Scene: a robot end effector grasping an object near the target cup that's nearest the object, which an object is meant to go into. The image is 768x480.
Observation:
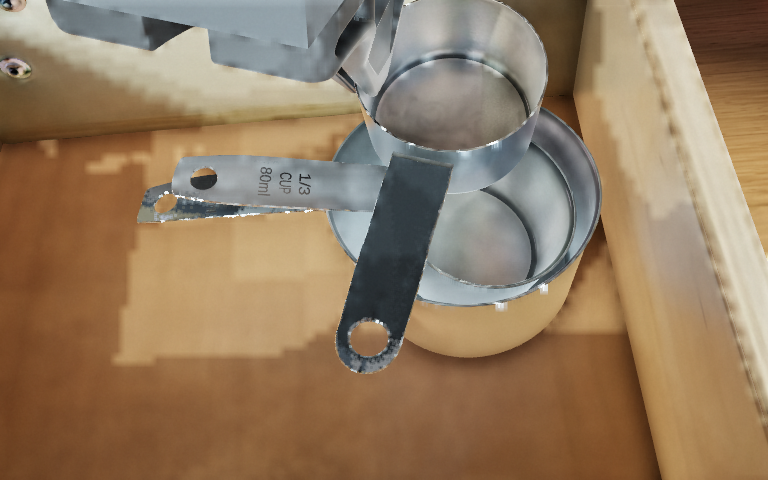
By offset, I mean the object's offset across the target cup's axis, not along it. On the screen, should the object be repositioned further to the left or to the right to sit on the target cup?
It should be repositioned further to the right.

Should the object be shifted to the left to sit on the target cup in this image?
No

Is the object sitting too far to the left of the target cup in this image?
Yes

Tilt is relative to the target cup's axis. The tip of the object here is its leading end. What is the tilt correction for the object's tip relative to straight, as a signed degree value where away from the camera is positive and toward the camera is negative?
-8°

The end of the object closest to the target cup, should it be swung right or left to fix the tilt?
It should be swung right.

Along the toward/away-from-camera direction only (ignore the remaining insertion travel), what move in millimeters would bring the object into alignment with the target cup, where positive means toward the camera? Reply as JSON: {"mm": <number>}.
{"mm": 21.5}
